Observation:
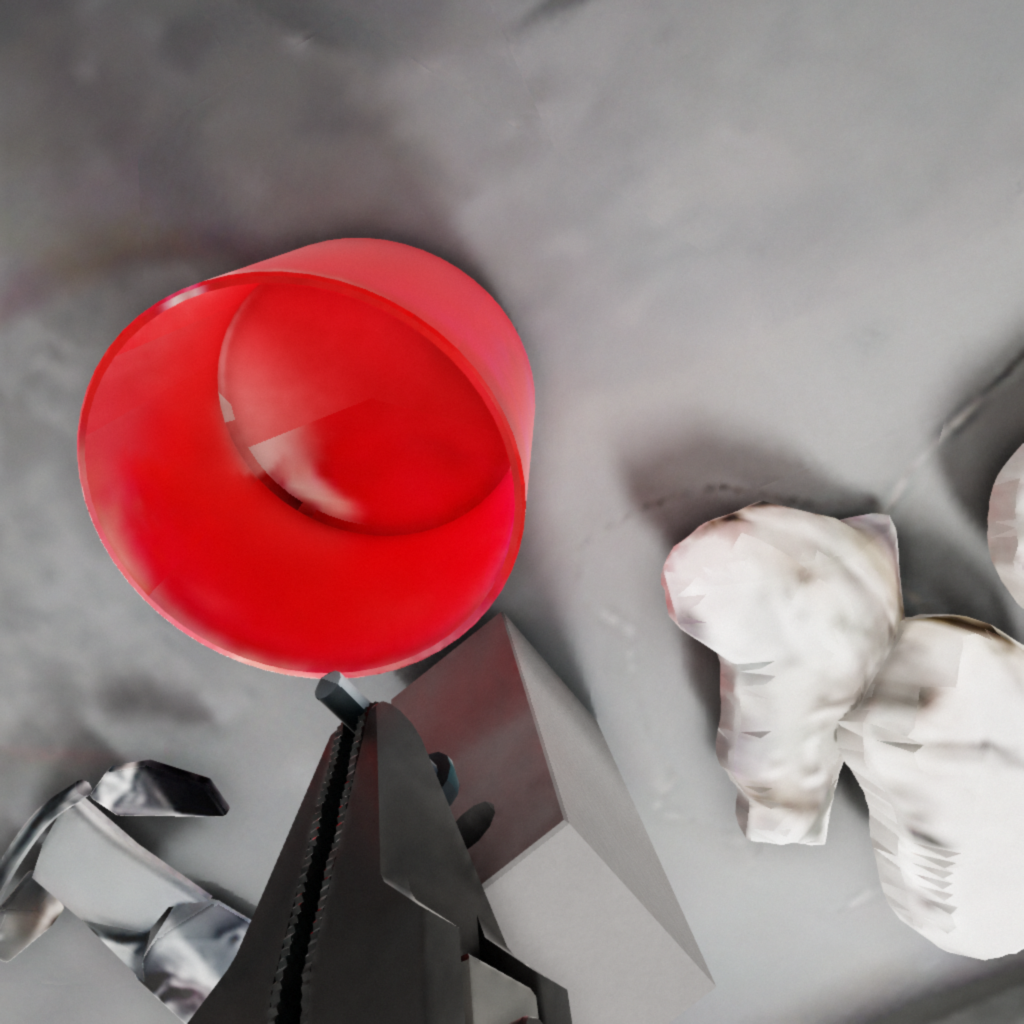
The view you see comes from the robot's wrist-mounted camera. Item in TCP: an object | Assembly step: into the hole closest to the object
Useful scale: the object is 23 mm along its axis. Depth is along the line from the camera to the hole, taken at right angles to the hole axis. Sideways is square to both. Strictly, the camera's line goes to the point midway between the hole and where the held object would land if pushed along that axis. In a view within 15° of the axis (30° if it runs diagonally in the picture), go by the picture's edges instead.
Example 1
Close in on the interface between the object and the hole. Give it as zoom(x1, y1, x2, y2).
zoom(300, 610, 600, 910)
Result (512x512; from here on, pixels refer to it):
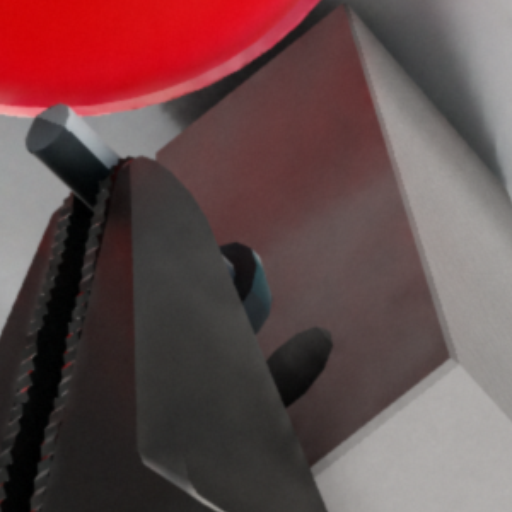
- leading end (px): [247, 317]
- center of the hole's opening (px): [289, 371]
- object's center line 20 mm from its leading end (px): [61, 140]
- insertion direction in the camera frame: [0.62, 0.75, 0.23]
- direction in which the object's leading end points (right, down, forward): [0.58, 0.70, 0.41]
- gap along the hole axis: 5 mm
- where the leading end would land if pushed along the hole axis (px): [294, 368]
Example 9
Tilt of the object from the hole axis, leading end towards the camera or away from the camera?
away
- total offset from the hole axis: 0 mm
